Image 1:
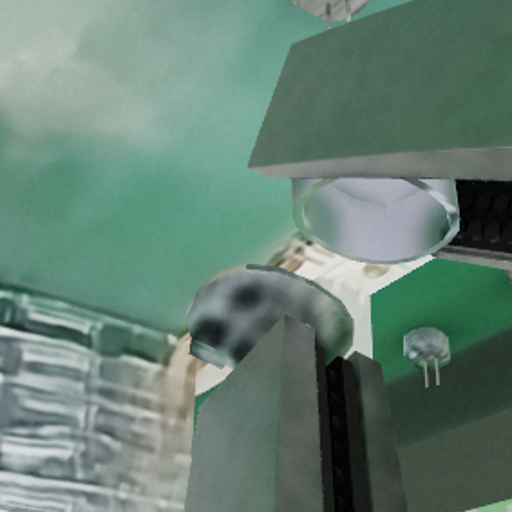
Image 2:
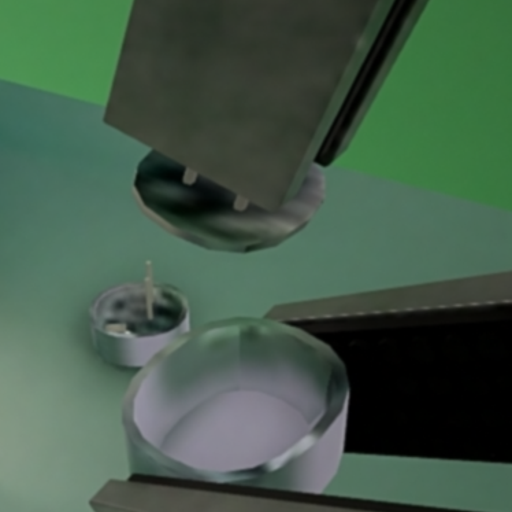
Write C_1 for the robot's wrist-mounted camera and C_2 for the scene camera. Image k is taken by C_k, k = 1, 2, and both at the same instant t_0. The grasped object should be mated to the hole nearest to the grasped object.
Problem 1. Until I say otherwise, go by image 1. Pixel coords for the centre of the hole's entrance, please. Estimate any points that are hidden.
(378, 220)

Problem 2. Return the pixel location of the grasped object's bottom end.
(271, 324)

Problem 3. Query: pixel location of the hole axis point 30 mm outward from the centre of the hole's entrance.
(388, 398)

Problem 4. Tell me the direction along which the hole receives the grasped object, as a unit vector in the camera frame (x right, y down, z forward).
[0.02, -0.93, 0.37]

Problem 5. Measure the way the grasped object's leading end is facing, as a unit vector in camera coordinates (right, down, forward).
[0.02, -0.78, 0.63]

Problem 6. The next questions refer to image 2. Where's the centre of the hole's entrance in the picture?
(232, 395)

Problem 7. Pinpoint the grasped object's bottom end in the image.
(226, 188)

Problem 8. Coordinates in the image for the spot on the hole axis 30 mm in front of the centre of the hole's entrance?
(229, 202)

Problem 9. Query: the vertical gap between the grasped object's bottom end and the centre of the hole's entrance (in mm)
19.1

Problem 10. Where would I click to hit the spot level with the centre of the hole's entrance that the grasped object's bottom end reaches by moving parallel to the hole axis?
(228, 302)

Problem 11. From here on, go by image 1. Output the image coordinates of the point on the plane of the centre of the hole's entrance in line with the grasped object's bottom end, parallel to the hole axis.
(273, 215)

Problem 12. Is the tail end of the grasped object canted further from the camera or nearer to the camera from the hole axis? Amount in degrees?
18 degrees nearer

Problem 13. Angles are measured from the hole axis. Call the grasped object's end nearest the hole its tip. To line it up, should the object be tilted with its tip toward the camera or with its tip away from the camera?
Tilt it 18° with its tip toward the camera.

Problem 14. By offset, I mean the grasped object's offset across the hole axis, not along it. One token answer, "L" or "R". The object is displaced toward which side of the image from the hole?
L

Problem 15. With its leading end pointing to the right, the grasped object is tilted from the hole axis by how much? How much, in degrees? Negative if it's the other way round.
-1

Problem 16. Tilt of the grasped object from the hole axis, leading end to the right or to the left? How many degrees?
1 degree left

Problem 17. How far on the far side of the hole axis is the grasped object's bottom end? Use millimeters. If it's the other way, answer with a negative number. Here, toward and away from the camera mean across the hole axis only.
-1.7

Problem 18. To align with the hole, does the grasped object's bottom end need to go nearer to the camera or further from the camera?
further
